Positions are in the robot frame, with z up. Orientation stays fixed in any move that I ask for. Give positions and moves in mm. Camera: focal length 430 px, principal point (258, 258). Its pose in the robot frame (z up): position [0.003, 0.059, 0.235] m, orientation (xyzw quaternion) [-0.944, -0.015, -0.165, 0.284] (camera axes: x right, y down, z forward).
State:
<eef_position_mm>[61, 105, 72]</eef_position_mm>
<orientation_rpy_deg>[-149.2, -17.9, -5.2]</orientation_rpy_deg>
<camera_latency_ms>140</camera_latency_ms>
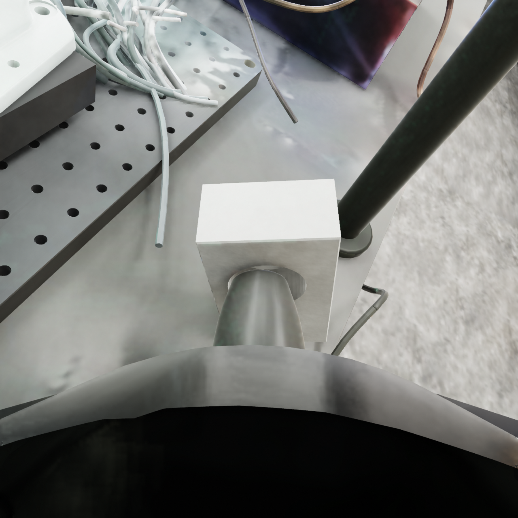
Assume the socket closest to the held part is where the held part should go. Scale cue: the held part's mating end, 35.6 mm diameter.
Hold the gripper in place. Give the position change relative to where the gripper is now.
[0, 0, 0]
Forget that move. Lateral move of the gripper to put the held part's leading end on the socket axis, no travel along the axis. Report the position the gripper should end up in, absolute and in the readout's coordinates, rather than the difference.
[67, 104, 64]
